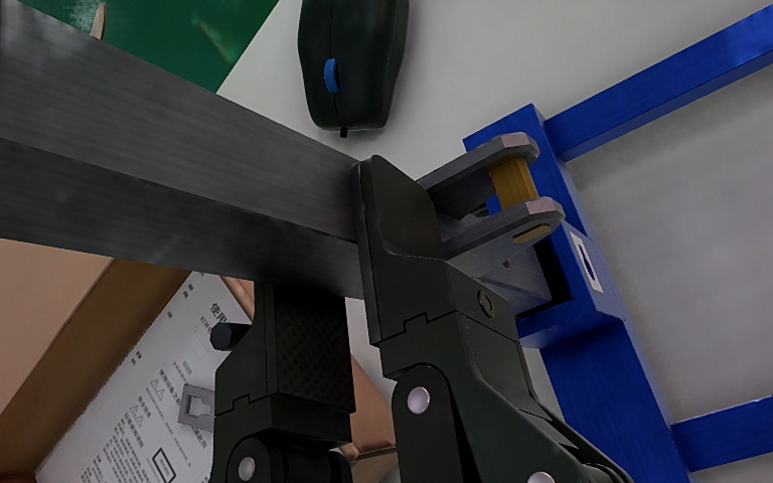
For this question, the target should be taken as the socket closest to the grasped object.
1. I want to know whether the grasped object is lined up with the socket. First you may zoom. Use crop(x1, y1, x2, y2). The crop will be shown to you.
crop(410, 170, 630, 390)
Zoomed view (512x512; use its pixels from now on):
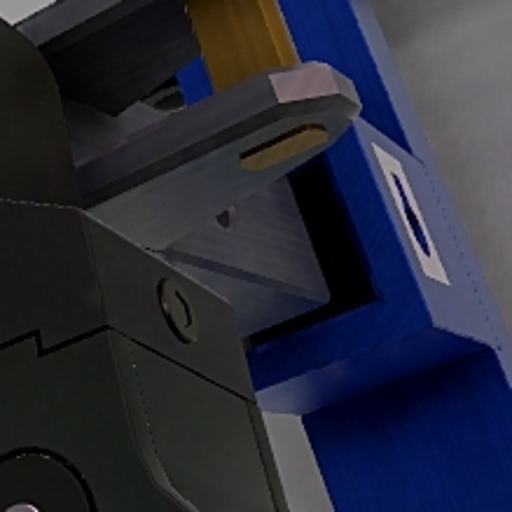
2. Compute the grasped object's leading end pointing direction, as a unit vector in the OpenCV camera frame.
[0.55, 0.17, 0.82]
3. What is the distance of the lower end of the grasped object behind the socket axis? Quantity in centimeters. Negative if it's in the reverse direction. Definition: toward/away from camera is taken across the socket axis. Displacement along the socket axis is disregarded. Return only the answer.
0.30
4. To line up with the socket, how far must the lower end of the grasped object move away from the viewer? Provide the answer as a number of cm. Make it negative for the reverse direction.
-0.30
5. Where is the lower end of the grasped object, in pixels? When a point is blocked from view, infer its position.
(242, 260)
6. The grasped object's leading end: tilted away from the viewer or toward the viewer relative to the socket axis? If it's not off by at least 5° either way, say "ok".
ok
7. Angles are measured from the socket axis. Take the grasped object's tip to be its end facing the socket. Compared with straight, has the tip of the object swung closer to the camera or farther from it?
closer
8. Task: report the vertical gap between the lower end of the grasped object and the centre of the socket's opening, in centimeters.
0.45
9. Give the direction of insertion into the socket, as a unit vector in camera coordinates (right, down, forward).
[0.50, 0.17, 0.85]
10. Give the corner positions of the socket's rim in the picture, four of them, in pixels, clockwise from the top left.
(184, 215), (323, 155), (380, 301), (234, 357)
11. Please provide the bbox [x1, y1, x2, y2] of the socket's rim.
[184, 155, 380, 357]
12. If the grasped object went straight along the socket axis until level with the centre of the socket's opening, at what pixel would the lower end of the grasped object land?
(253, 264)
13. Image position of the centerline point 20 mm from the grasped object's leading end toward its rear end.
(179, 240)
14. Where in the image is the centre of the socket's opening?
(278, 257)
